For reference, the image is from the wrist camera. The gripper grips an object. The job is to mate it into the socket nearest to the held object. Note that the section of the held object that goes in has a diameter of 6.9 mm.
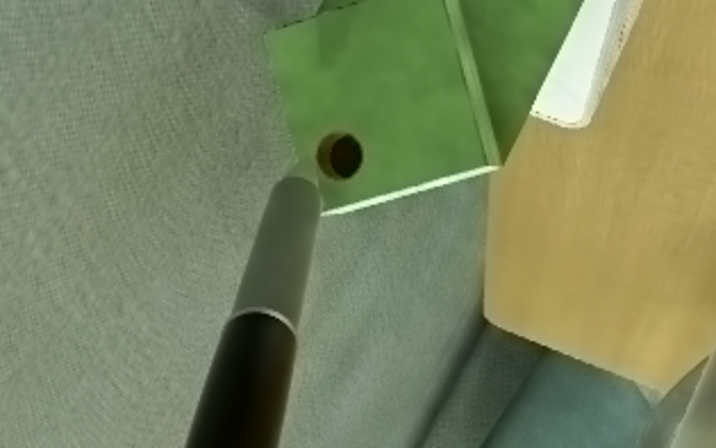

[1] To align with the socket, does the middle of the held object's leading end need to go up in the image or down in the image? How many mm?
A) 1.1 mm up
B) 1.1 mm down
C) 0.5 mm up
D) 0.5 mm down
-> A

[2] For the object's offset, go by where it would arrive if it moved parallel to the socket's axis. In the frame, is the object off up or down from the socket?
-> down

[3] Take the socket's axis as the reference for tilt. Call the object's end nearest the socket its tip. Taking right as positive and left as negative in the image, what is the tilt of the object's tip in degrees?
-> -8°

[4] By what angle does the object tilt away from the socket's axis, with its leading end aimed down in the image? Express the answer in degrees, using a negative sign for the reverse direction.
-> -26

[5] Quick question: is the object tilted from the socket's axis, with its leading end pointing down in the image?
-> no

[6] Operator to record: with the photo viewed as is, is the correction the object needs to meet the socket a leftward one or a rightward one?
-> Rightward

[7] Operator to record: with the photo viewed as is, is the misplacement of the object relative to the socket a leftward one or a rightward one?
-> Leftward

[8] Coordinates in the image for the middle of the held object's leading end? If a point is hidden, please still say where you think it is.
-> (306, 159)

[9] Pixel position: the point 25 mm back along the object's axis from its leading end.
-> (292, 215)

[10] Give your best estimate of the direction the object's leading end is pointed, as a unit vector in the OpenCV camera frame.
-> [0.08, -0.53, 0.84]

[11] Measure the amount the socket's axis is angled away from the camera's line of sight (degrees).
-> 14°

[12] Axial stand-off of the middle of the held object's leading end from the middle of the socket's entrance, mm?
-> Hard to tell from nearly end-on: probably 12 to 40 mm. A side view would help.

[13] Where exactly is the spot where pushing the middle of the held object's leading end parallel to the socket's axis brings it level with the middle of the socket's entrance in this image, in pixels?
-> (327, 161)
